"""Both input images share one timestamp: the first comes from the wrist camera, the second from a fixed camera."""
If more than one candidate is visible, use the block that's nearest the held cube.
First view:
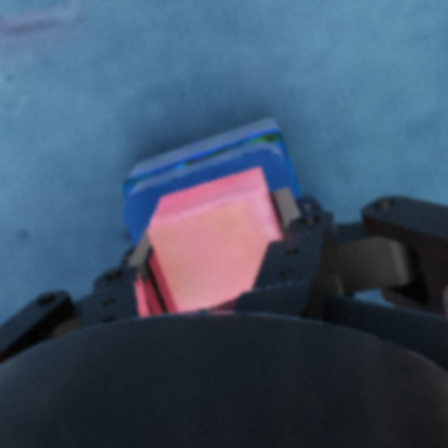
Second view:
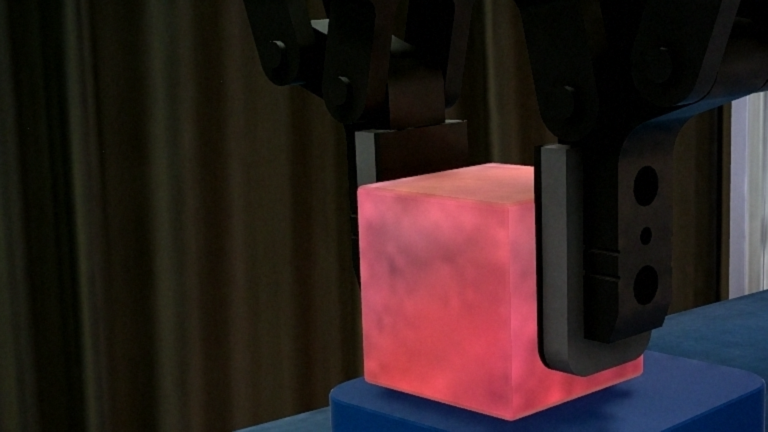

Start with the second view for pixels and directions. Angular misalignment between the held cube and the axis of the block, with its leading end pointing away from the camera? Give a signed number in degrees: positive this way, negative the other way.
-1
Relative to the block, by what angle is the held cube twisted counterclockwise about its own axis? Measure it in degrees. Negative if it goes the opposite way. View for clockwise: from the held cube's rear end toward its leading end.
-2
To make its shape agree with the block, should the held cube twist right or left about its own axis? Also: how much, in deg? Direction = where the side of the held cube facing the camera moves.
right, 2°
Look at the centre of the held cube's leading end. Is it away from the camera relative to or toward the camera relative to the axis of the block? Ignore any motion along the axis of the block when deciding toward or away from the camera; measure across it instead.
toward
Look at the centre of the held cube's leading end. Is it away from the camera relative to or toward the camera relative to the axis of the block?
toward
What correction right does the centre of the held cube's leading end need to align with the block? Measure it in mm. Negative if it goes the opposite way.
8
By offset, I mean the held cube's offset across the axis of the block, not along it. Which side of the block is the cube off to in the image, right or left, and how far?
Left, 8 mm
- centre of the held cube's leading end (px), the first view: [225, 228]
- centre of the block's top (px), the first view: [225, 250]
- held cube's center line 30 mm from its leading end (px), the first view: [225, 261]
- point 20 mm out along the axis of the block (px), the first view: [224, 271]
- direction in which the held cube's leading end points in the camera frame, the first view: [0.00, -0.15, 0.99]
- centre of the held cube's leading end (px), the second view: [503, 379]
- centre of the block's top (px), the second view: [546, 385]
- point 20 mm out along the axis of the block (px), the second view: [545, 276]
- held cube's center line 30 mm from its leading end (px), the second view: [499, 212]
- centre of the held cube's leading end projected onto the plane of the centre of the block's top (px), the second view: [503, 392]
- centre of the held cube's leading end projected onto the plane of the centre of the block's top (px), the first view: [226, 226]
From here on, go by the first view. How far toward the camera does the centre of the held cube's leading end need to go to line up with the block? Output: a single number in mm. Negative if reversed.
-9
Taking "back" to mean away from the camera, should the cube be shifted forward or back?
back
